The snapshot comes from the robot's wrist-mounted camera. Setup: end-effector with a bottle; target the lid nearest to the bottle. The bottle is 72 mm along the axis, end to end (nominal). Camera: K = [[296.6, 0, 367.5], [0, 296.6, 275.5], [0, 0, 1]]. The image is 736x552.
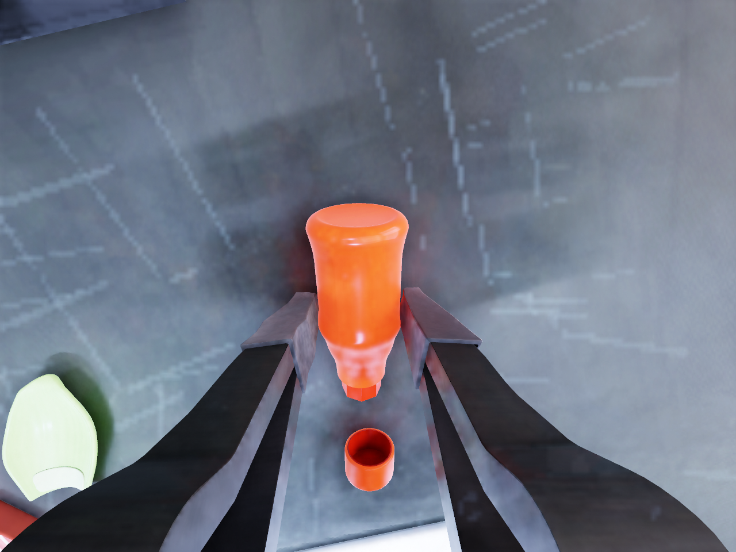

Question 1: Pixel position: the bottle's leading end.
(361, 385)
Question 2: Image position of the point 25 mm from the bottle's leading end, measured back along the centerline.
(360, 337)
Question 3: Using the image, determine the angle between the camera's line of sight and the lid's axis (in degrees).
43.7°
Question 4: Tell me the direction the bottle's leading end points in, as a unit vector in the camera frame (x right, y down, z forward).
[0.01, 0.88, 0.48]
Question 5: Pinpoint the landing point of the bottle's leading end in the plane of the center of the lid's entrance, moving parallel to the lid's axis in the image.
(361, 432)
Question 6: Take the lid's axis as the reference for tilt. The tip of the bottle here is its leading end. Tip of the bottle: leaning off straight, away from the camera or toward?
Away
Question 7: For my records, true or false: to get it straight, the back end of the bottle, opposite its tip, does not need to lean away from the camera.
False
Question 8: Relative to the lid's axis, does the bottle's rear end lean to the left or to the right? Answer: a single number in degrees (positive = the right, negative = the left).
-1.1
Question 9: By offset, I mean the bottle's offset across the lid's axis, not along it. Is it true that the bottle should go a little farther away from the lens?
No
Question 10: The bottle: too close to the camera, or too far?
Too far
